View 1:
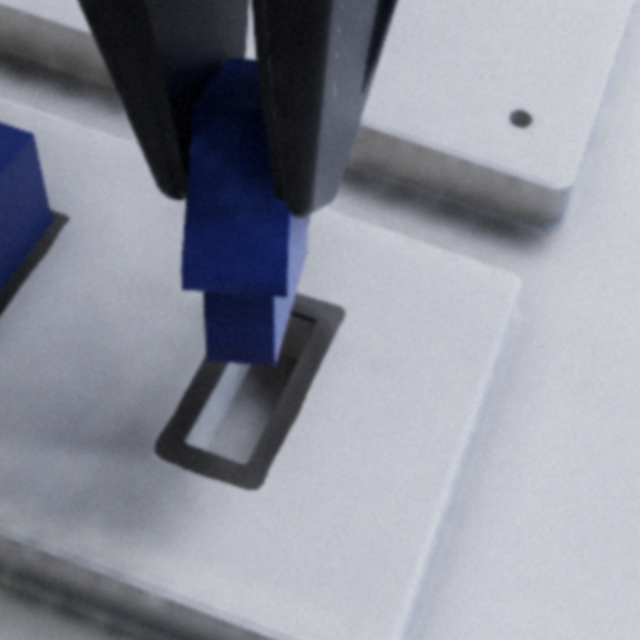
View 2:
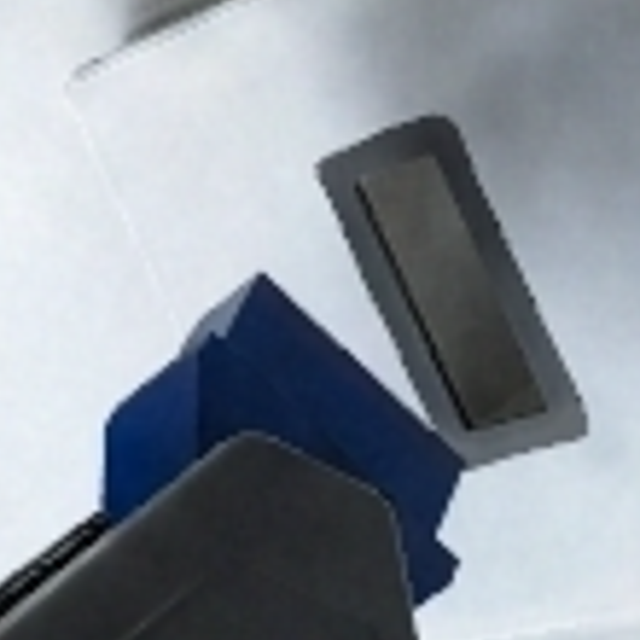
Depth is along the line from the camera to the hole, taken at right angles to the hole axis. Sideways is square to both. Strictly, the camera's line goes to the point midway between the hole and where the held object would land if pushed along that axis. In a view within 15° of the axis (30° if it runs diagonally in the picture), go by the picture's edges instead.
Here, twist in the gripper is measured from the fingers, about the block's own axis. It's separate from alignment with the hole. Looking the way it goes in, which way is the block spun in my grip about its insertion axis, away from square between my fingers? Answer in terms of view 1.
Counterclockwise
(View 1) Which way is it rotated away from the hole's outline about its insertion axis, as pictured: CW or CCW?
CCW
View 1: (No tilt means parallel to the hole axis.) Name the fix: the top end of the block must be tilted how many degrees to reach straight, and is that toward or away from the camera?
19 degrees toward the camera
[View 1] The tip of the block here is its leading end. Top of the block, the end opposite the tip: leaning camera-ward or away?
Away
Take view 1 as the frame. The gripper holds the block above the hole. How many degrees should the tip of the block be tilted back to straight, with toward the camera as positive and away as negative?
-19°
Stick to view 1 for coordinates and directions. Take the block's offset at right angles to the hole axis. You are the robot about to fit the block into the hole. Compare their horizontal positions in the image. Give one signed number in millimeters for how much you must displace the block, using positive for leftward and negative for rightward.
+1 mm
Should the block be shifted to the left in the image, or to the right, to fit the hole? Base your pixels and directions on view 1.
It should be shifted to the left.
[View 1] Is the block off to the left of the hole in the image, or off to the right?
It's off to the right.
